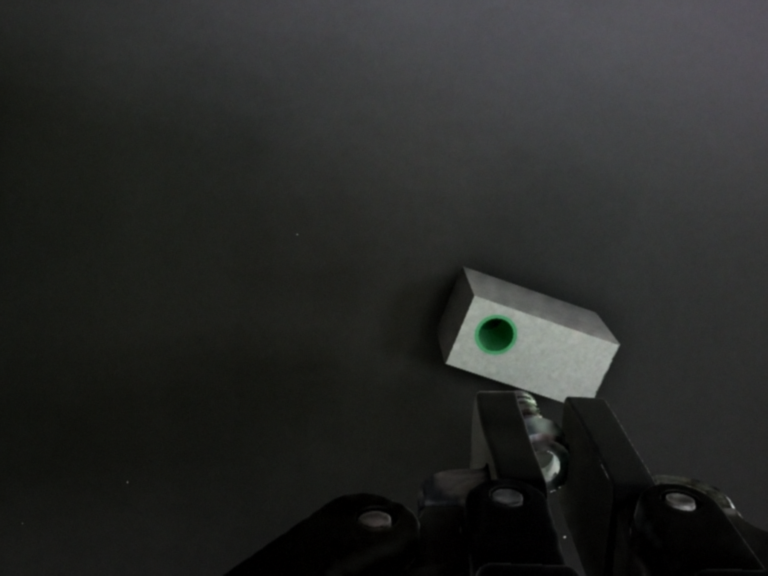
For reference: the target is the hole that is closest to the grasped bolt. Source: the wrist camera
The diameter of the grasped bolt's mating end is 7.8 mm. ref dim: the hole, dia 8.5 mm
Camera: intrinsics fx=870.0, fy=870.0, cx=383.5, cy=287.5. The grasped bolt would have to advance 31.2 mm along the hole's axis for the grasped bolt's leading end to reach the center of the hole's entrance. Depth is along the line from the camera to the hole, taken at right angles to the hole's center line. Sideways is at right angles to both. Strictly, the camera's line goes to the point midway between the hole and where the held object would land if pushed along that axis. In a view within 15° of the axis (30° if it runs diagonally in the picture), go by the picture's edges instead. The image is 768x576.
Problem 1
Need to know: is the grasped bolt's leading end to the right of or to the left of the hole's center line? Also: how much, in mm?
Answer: left, 1.6 mm

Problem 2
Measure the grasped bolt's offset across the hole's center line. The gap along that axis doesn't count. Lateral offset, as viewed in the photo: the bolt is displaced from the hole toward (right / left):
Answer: Left

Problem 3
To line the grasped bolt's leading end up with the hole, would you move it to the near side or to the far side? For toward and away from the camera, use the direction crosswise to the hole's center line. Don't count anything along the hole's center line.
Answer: near side

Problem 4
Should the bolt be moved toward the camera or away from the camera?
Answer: toward the camera

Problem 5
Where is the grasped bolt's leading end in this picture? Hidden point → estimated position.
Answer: [517, 407]

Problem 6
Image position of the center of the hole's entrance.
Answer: [495, 334]

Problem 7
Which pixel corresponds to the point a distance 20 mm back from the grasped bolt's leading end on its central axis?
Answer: [536, 455]

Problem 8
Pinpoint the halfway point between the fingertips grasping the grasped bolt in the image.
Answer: [533, 442]

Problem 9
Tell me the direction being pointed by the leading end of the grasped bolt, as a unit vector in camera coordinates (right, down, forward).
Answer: [-0.04, -0.32, 0.95]

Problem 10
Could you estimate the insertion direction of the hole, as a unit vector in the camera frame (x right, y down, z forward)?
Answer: [-0.03, -0.32, 0.95]

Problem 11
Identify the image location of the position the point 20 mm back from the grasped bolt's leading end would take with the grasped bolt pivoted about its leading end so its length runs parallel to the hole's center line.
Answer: [536, 455]

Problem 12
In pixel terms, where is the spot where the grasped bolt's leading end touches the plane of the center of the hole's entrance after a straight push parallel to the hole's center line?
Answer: [494, 350]

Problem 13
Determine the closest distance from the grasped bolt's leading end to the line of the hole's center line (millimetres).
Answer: 3.9 mm
